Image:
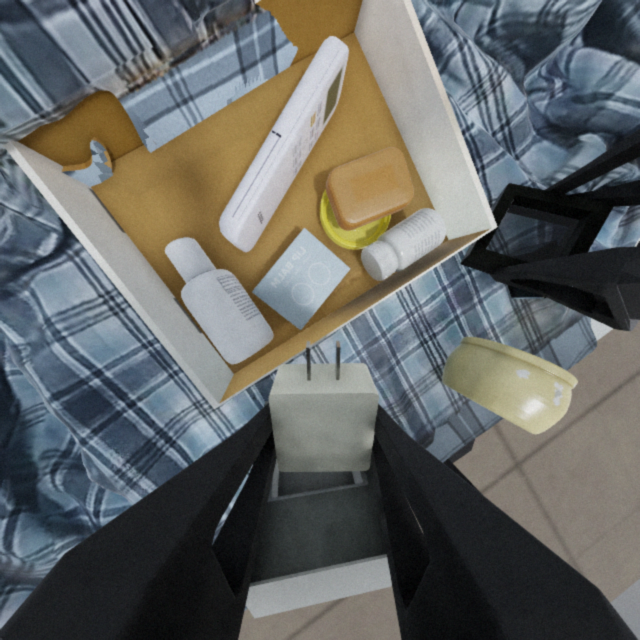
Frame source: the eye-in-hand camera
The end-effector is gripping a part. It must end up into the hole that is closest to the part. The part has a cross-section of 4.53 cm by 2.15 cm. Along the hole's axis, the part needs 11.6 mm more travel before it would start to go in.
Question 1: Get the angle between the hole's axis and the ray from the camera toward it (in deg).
27.5 degrees
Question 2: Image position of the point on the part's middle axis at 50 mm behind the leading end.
(323,374)
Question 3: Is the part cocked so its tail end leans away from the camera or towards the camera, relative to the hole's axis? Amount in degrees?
Away, 4.4 degrees
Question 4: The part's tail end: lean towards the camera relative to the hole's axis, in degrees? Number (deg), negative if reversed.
-4.4
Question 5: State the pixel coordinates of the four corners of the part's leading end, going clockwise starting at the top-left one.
(286,433), (360,432), (368,471), (279,473)
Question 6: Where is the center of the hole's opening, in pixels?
(315,464)
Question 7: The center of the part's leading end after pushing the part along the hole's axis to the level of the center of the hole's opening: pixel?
(323,463)
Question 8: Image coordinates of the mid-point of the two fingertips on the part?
(324,404)
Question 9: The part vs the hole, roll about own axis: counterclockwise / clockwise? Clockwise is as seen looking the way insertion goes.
Clockwise
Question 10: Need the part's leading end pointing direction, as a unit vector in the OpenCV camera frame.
[0.01, 0.93, 0.36]
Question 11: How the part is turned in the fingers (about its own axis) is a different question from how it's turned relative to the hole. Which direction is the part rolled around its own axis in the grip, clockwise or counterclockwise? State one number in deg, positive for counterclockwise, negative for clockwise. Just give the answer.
2.8
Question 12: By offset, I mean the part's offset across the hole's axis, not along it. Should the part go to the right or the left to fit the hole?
It should go to the left.
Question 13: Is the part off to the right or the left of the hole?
It's off to the right.
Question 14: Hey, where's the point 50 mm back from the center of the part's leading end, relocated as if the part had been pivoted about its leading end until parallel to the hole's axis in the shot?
(322,380)
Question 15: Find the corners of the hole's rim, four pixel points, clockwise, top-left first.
(275,449), (350,438), (363,482), (271,497)
